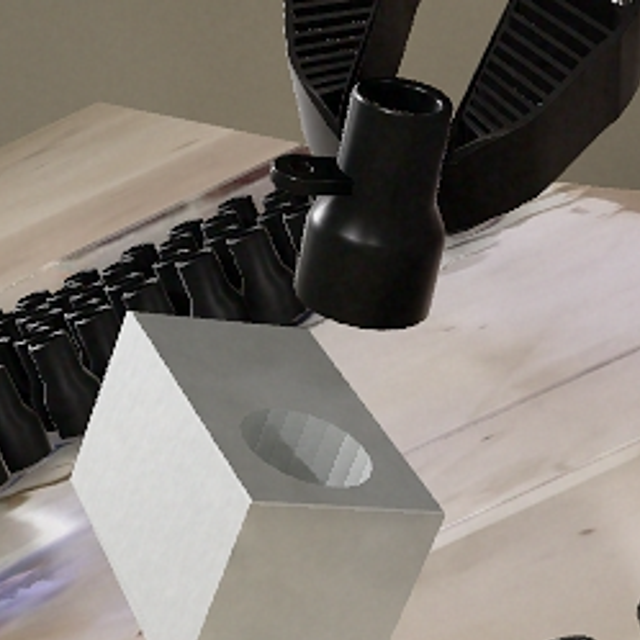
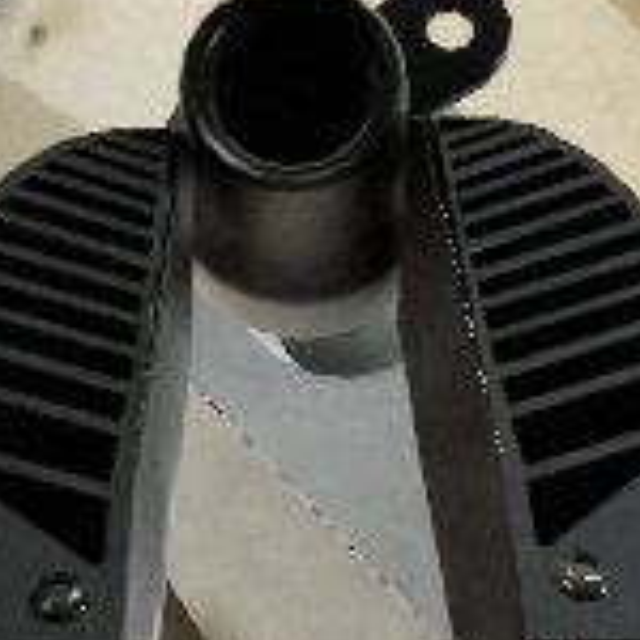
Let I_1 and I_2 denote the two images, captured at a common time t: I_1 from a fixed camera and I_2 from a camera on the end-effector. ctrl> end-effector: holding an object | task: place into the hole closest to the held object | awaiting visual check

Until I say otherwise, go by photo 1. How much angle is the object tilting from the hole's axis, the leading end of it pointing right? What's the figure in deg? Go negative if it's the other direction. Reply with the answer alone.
9

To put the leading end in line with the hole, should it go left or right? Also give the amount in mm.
0.7 mm right

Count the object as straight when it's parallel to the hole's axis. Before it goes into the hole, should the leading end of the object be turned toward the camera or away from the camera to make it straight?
toward

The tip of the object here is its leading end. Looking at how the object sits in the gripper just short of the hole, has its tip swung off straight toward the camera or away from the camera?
Its tip has swung 3° away from the camera.

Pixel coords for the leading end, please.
(362, 297)

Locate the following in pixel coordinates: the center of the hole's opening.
(306, 447)

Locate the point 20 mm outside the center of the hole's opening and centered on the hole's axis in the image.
(340, 361)

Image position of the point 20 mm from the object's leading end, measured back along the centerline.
(382, 201)

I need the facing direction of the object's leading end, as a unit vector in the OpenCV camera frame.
[-0.14, 0.84, 0.53]

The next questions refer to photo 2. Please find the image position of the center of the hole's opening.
(346, 255)

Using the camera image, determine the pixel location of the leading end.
(303, 206)

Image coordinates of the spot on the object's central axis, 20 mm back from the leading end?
(298, 151)

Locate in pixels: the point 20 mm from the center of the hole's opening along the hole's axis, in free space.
(318, 227)

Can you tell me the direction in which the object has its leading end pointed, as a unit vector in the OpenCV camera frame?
[-0.01, 0.34, 0.94]

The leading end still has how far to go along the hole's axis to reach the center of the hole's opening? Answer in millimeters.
34.2 mm

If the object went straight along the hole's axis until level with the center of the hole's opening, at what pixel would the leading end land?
(353, 256)

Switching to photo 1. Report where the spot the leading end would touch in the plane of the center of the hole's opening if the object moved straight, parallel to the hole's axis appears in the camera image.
(303, 445)
